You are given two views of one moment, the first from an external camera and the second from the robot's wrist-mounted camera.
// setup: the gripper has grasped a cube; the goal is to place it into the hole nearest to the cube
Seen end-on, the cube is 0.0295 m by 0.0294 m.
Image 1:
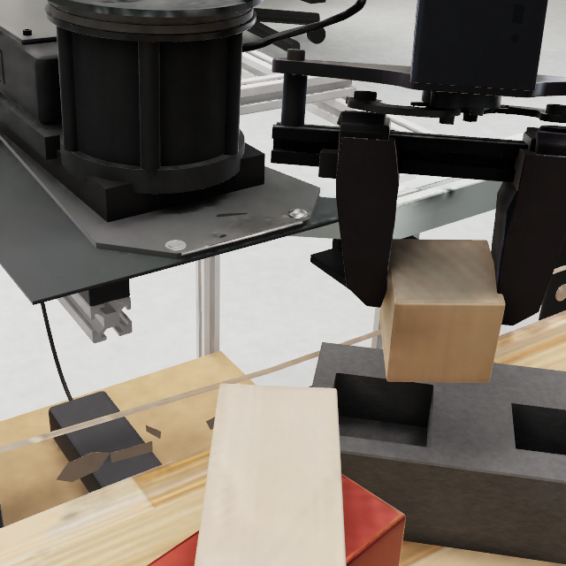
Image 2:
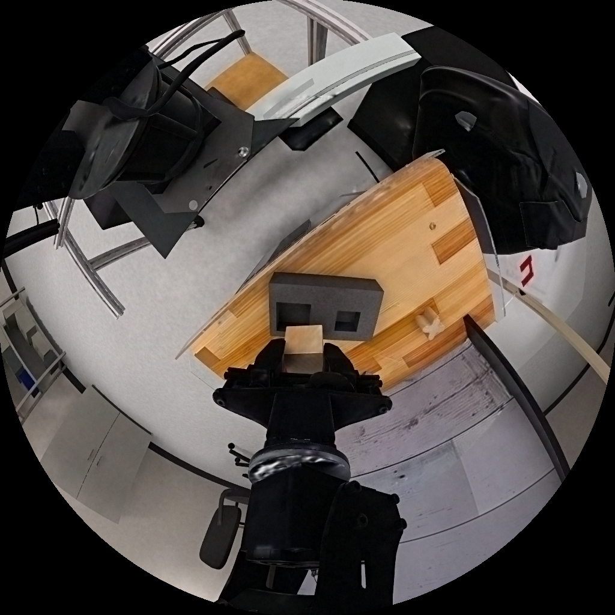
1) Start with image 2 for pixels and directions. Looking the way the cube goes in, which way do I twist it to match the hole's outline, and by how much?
Clockwise, 9°

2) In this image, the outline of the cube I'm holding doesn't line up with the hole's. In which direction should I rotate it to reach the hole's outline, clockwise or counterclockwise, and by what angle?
Clockwise, 9°.

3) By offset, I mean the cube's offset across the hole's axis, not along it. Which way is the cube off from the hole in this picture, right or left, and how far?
Right, 13.0 mm

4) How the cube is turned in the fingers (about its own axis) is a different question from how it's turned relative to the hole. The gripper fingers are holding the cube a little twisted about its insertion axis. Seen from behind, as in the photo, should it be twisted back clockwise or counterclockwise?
Clockwise

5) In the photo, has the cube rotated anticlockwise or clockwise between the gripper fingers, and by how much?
It has rotated 8° anticlockwise between the fingers.

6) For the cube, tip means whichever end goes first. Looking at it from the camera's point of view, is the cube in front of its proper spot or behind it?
behind

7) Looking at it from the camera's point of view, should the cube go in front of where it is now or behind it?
front

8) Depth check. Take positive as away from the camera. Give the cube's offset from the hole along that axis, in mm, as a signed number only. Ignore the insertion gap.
+2.3

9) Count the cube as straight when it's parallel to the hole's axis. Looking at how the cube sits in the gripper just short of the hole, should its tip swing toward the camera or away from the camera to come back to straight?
Its tip should swing 10° away from the camera.

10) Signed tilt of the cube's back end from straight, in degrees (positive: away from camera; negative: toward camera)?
+10°
